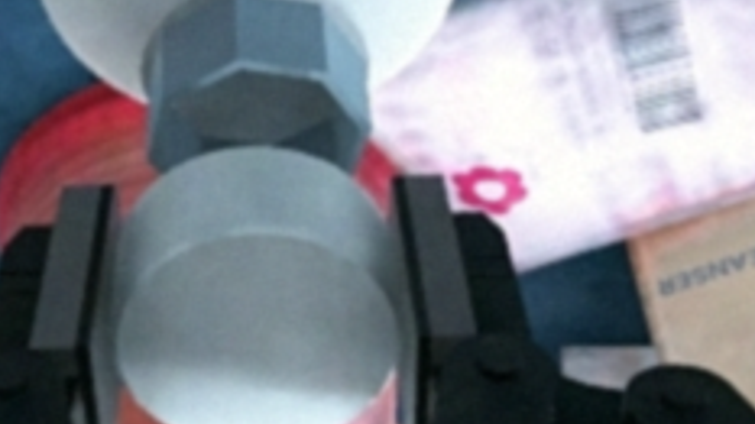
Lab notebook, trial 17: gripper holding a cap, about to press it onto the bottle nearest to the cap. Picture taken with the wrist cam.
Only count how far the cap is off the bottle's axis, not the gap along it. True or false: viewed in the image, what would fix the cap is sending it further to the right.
True
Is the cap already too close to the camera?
No
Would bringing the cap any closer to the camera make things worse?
No
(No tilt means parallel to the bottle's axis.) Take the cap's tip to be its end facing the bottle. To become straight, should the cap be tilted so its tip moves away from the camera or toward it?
It should be tilted so its tip moves toward the camera.
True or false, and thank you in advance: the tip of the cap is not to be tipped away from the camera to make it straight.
True
